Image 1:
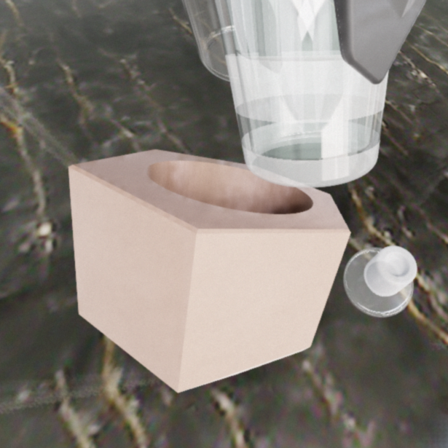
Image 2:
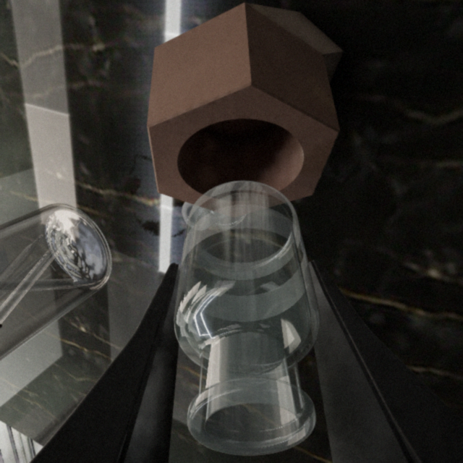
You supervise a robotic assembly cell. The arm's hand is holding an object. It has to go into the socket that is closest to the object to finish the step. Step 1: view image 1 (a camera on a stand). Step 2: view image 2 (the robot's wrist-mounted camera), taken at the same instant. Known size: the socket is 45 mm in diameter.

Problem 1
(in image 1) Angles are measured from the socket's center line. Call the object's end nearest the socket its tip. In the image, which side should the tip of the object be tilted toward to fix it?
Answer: Left
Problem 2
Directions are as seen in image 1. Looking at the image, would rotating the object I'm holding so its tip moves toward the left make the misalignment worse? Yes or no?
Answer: No
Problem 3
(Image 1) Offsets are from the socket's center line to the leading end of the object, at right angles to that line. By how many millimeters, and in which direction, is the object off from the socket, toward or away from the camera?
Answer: 14.4 mm away from the camera
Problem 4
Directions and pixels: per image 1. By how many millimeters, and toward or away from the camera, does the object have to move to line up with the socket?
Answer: 14.4 mm toward the camera.
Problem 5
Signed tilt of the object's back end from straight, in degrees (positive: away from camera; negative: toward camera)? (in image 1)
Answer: -14°
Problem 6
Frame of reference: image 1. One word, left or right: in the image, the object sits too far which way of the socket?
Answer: right
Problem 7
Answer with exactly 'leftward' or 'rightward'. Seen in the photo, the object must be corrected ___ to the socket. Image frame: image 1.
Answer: leftward
